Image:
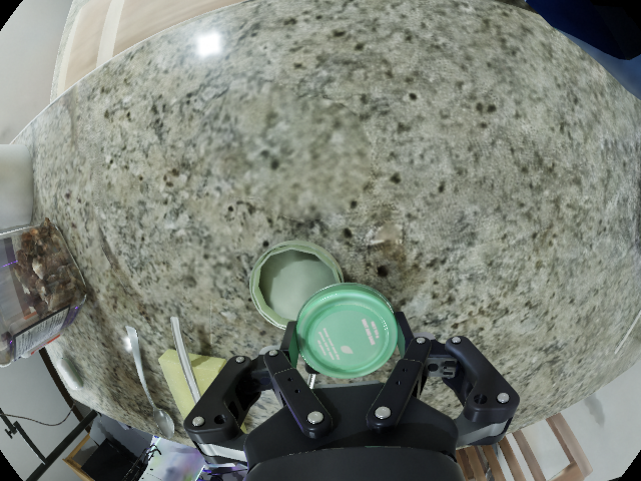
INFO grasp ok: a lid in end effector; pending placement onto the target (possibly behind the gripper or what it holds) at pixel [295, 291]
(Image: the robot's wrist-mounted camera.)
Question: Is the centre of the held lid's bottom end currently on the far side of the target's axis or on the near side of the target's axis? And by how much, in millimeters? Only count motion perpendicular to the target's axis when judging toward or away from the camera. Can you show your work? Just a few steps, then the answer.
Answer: Leading end at (346, 329), target at (295, 291)
Gap along the axis ≈ 3.1 mm
Pushed straight on, it lands at (346, 327)
Its miss has a component of 27.3 px to the far side
Scale that way ≈ 1.25 px/mm
Offset = 27.3 / 1.25 = 21.8 mm
Answer: 21.8 mm to the far side
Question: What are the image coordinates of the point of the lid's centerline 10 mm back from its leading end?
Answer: (347, 336)
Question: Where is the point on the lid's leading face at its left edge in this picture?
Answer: (296, 321)
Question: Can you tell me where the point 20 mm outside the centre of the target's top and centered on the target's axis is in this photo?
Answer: (289, 304)
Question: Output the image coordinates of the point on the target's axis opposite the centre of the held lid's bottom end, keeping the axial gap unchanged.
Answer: (294, 293)
